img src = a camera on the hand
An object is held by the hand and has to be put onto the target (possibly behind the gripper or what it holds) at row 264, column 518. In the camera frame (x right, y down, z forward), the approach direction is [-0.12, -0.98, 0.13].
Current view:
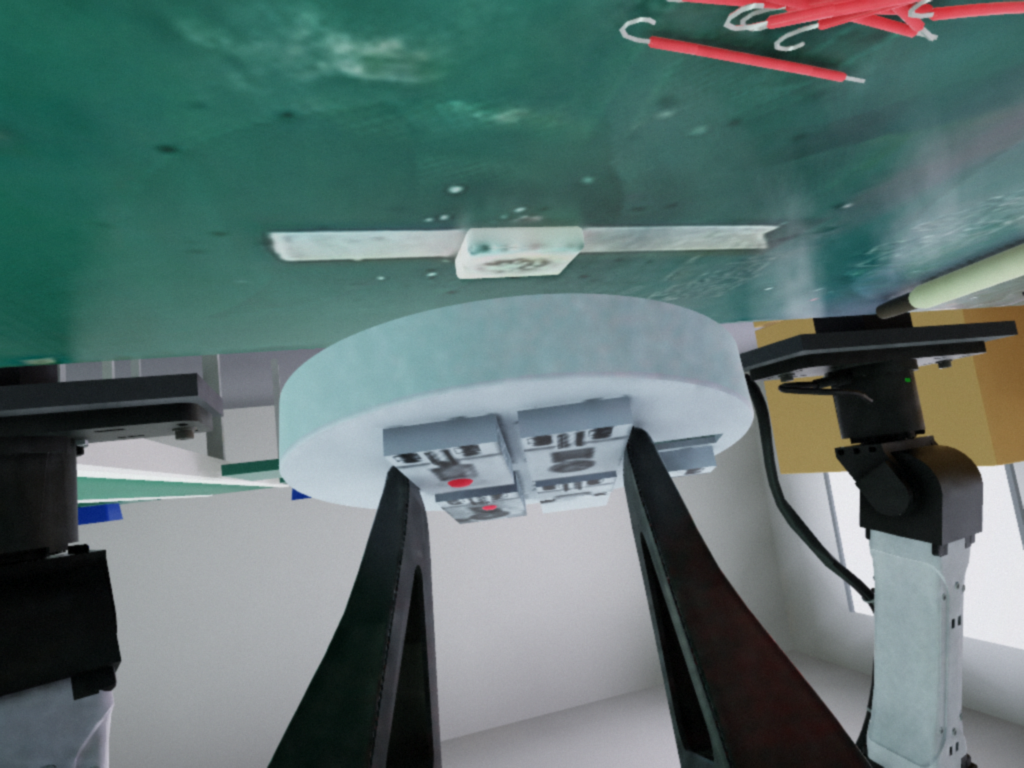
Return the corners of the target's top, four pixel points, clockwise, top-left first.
[470, 250], [588, 247], [559, 276], [454, 280]
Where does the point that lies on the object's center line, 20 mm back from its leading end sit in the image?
[526, 485]
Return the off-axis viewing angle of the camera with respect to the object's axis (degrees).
71°
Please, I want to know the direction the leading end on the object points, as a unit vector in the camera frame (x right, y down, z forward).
[-0.11, -0.93, 0.36]
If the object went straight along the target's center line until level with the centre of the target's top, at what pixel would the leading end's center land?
[498, 257]
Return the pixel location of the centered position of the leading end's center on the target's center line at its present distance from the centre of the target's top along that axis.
[537, 405]
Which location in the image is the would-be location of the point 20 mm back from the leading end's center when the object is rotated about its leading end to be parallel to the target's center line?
[527, 487]
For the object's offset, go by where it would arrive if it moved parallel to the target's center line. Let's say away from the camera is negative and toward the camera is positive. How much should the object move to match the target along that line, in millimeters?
-8 mm
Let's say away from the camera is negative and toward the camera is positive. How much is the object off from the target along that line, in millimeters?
+8 mm
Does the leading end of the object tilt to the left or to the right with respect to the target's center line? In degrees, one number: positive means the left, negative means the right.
0
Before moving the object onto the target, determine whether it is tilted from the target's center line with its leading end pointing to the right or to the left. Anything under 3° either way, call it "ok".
ok
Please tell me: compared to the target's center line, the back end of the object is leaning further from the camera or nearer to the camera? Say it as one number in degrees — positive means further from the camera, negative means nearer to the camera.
-14
